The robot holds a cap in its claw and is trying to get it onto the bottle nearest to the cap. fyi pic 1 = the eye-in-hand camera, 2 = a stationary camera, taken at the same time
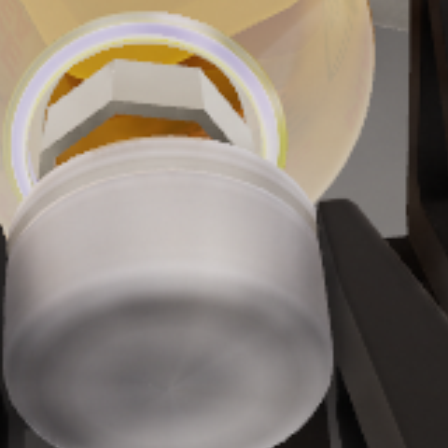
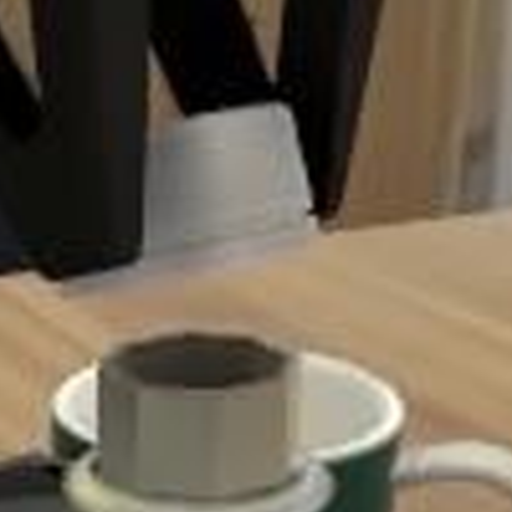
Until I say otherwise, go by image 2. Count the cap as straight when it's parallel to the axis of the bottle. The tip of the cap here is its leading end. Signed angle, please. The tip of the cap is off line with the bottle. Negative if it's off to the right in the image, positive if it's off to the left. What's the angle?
-12°
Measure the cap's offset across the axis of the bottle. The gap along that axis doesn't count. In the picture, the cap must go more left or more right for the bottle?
More right
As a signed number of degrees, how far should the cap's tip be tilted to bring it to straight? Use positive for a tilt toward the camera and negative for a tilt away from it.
-13°
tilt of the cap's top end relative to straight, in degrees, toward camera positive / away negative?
-13°
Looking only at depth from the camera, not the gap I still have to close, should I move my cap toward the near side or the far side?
Toward the far side.
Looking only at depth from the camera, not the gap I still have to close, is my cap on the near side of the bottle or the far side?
It's on the near side.
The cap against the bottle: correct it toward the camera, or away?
away
